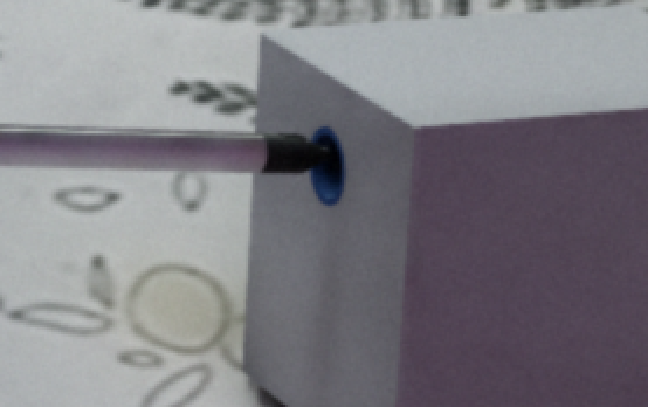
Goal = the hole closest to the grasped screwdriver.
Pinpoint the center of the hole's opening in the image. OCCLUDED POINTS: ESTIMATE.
(326, 166)

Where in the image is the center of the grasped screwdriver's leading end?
(326, 154)

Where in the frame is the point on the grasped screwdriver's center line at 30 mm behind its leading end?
(50, 147)

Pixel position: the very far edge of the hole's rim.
(312, 167)

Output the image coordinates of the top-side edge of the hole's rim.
(324, 133)

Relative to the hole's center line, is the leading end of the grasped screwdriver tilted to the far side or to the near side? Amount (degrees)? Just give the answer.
Far side, 5 degrees

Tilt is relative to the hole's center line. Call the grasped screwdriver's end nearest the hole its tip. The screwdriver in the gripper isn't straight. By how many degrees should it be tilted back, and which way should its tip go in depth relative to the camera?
5°, tip toward the camera

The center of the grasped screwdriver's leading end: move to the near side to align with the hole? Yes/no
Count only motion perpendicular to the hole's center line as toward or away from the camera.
No

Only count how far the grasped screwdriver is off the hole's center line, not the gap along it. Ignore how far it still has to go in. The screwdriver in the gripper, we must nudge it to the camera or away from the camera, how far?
Away from the camera, 4.8 mm.

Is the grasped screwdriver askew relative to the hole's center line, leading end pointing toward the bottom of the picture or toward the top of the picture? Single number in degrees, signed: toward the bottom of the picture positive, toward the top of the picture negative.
6

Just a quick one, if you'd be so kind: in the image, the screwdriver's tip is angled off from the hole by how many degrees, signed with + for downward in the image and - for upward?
+6°
